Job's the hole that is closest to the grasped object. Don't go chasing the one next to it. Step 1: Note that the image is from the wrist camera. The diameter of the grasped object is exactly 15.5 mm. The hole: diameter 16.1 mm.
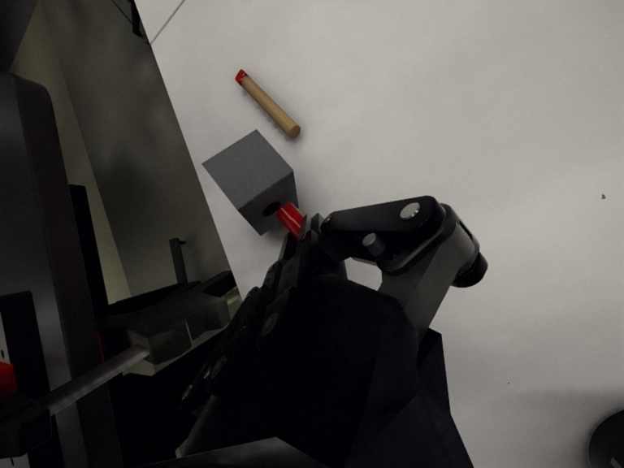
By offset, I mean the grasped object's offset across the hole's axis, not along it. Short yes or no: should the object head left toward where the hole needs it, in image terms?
Yes
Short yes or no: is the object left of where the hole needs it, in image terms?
No
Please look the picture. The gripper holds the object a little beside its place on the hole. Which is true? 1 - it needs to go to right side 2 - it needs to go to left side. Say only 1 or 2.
2
